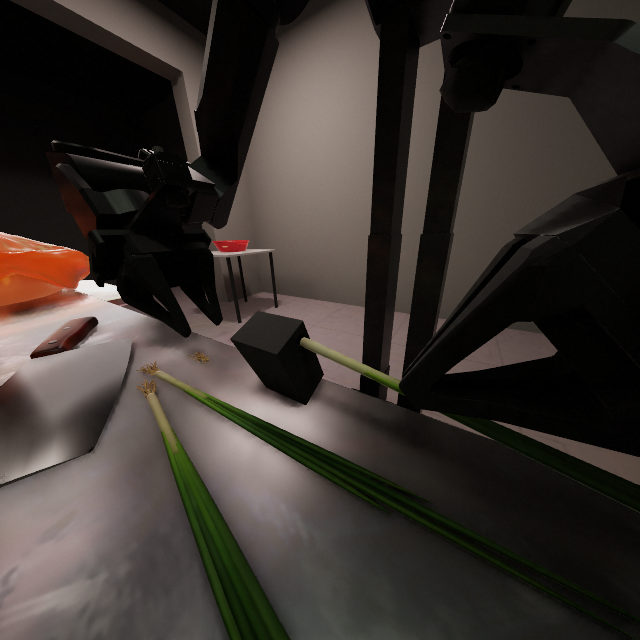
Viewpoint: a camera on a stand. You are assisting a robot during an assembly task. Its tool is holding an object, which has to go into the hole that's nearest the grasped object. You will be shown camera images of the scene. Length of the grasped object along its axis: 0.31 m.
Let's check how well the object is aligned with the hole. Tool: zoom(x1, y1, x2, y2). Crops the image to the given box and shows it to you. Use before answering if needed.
zoom(260, 300, 360, 400)
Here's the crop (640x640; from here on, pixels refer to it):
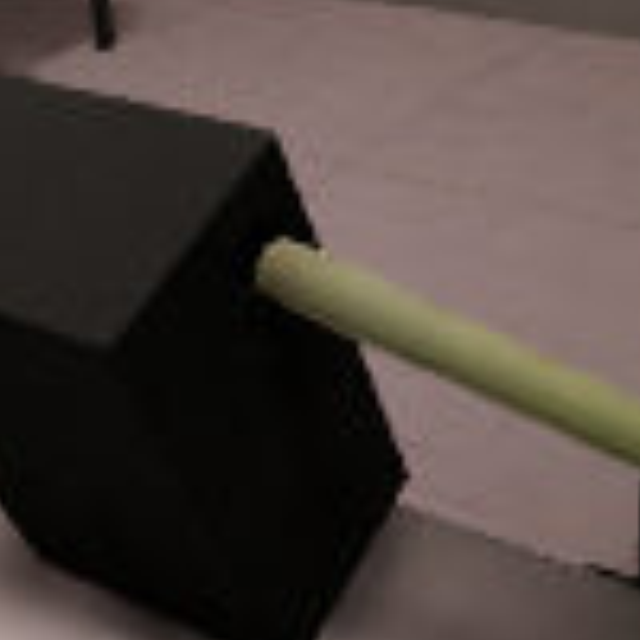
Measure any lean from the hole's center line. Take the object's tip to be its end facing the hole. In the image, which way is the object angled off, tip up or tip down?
Tip up
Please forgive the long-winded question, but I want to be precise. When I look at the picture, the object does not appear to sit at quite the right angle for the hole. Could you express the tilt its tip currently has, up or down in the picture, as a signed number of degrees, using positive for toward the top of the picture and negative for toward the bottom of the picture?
+9°
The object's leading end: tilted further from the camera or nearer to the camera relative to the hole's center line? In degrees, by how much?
Nearer, 6 degrees
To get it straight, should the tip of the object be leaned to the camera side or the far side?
Lean it 6° to the far side.
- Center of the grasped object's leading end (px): (261,258)
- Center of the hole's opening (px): (259,259)
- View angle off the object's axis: 63 degrees
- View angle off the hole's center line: 56 degrees
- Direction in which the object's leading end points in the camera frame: [-0.84, -0.34, 0.42]
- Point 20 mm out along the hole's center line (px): (427,304)
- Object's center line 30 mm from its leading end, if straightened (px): (523,329)
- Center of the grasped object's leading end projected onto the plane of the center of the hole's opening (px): (260,258)
